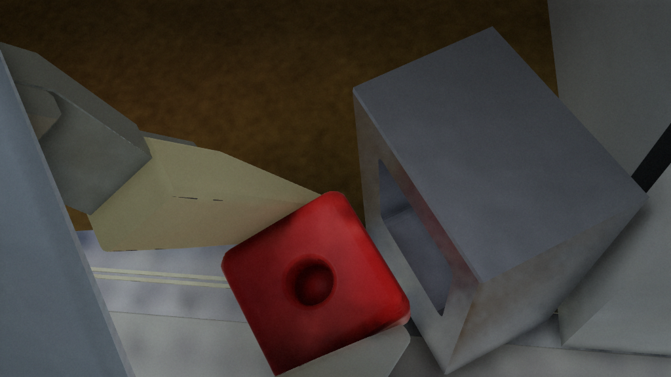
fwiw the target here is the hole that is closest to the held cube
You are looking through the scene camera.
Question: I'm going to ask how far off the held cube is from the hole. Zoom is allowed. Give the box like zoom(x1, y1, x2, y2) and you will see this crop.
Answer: zoom(200, 27, 550, 377)
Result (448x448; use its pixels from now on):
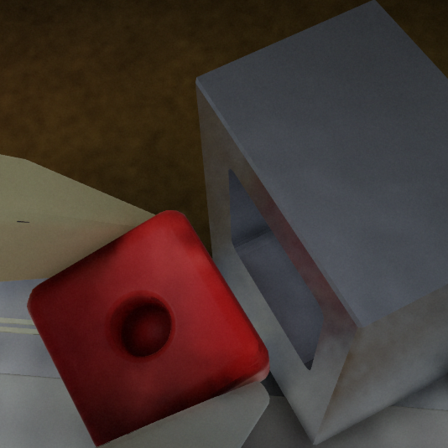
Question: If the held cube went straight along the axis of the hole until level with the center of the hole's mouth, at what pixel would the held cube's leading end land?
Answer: (270, 272)
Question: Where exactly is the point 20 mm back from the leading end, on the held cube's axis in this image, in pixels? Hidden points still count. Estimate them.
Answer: (144, 343)
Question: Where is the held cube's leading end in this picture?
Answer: (229, 292)
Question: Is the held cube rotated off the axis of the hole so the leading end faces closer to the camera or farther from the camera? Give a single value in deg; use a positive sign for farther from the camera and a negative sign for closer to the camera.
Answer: -7.1
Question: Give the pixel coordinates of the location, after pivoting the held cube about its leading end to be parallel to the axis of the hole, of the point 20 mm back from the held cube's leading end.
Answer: (140, 336)
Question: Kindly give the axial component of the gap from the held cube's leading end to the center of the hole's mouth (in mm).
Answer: 9.6
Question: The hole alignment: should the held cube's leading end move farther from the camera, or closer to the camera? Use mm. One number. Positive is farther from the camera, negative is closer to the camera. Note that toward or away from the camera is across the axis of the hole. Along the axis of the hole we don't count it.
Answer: 0.4
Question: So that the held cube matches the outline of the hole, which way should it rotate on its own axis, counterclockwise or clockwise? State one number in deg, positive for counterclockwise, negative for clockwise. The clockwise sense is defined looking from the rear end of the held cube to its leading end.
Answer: 10.2
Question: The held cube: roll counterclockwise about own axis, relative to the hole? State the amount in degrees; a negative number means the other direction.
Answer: -10.2
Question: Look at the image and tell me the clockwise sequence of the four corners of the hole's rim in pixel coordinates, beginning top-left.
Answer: (228, 163), (325, 313), (309, 374), (231, 244)
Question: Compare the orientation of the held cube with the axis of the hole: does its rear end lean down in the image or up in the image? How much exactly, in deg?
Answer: 4.6° down
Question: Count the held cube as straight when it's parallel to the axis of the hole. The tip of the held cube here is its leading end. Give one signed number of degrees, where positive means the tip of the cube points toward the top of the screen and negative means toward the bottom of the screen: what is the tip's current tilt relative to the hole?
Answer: 4.6
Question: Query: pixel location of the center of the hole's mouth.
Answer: (270, 273)
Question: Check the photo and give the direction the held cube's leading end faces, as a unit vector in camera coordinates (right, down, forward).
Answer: [0.86, -0.51, 0.04]
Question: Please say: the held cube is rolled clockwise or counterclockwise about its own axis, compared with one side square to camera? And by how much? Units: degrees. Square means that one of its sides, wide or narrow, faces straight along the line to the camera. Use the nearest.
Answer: 10.2° counterclockwise
